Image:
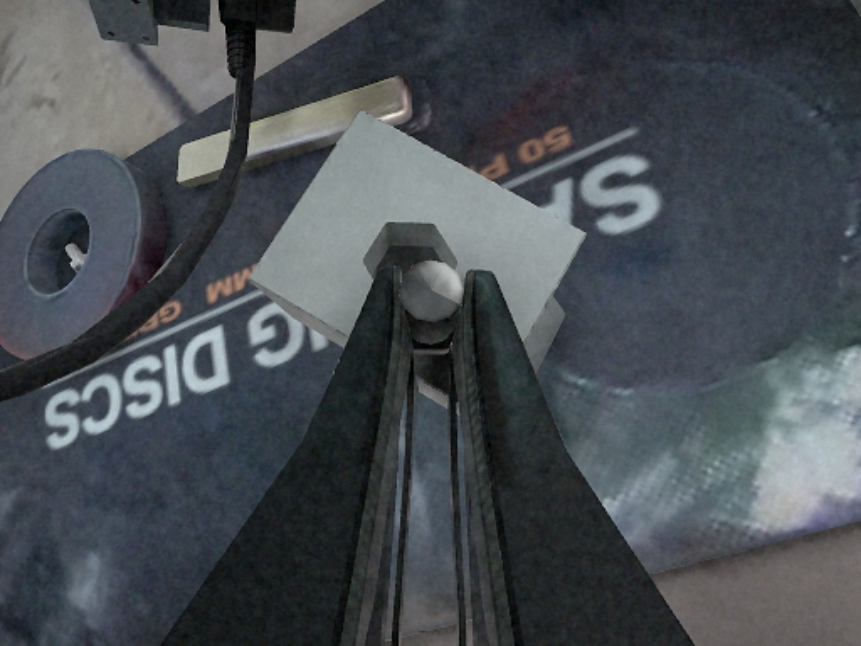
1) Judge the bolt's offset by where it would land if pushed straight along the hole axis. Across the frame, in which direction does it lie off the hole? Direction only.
right
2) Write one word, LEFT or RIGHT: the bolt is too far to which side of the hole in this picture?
RIGHT
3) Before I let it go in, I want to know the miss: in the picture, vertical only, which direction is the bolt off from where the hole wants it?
Down
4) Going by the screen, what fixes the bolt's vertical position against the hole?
Bring it higher
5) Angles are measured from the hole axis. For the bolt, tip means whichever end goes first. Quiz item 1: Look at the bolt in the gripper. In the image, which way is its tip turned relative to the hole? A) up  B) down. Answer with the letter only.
B
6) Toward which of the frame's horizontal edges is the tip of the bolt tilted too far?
Toward the bottom edge
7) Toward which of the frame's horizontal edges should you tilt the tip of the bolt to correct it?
Toward the top edge
